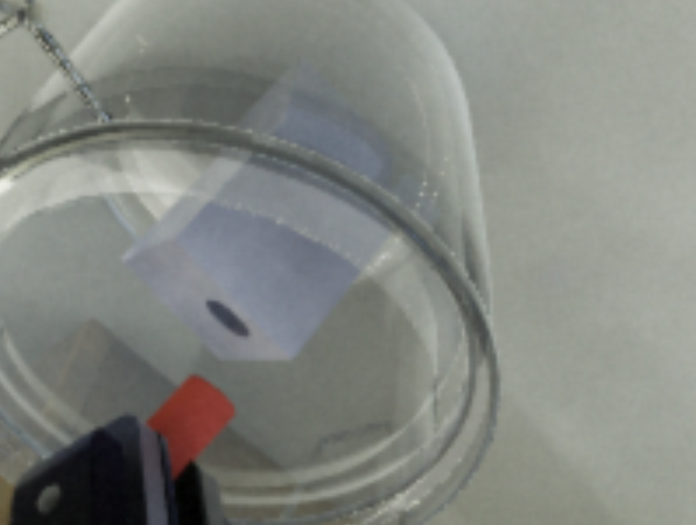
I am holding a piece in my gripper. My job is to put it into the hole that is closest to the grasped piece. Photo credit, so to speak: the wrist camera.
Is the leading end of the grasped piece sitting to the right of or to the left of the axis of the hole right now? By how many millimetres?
Right, 6.4 mm

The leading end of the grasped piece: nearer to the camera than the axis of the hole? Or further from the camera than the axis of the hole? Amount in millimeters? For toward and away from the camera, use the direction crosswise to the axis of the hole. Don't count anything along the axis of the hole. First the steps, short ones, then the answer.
Leading end at (214, 393), hole at (227, 318)
Gap along the axis ≈ 15.5 mm
Pushed straight in, it lands at (274, 321)
Its miss has a component of 28.2 px nearer to the camera
Scale that way ≈ 1.82 px/mm
Offset = 28.2 / 1.82 = 15.5 mm
Answer: Nearer, 15.5 mm

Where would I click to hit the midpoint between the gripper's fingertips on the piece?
(126, 469)

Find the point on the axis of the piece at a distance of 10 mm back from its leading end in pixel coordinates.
(172, 440)

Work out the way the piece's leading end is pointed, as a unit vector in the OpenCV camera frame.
[0.64, -0.65, 0.42]
